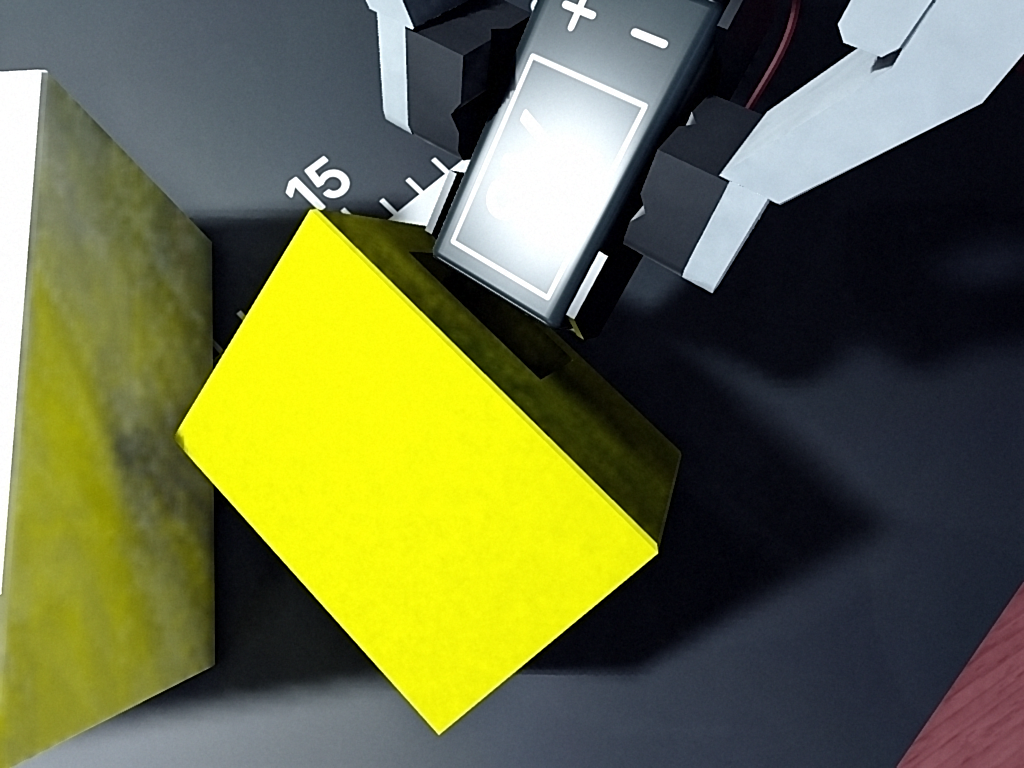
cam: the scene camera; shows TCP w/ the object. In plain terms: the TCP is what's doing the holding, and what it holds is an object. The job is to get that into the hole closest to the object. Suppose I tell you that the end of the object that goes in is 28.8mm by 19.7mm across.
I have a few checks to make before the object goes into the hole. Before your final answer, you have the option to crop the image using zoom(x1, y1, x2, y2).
zoom(300, 20, 850, 570)
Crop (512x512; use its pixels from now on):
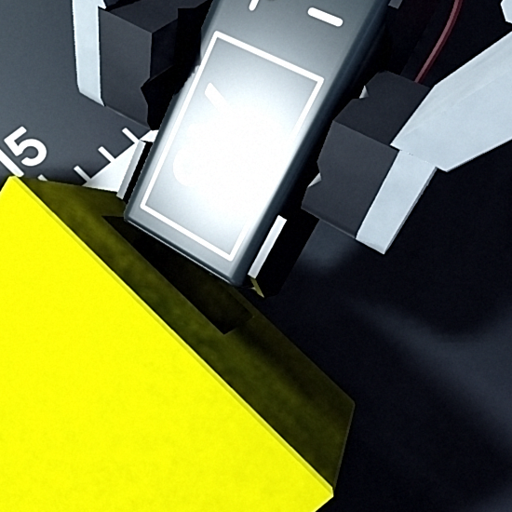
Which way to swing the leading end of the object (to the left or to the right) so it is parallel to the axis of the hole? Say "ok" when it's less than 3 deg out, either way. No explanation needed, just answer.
left
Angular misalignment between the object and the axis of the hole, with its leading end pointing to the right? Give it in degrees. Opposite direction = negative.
+13
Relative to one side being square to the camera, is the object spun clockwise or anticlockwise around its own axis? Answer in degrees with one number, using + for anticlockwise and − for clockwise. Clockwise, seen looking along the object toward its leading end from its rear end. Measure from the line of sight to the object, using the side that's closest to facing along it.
-22
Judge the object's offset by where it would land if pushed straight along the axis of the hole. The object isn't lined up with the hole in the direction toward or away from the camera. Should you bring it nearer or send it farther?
Farther
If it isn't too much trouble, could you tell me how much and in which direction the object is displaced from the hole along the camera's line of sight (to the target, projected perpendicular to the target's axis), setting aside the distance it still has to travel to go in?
3.2 mm toward the camera
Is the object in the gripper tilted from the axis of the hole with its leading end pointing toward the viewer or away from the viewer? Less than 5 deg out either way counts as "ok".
ok
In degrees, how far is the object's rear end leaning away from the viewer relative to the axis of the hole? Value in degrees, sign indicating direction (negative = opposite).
+3
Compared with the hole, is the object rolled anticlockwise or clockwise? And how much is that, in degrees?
clockwise, 5 deg
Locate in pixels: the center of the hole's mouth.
(183, 270)
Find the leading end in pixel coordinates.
(196, 259)
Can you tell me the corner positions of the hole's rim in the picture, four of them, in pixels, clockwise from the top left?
(100, 215), (151, 218), (254, 316), (223, 334)
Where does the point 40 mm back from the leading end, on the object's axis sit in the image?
(305, 35)
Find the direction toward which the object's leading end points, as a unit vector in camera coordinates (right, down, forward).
[-0.43, 0.84, 0.34]
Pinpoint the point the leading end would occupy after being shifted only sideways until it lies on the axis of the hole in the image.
(196, 253)
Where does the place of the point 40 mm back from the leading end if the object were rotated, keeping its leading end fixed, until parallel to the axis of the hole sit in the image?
(354, 66)
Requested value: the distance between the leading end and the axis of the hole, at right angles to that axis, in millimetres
3.2 mm
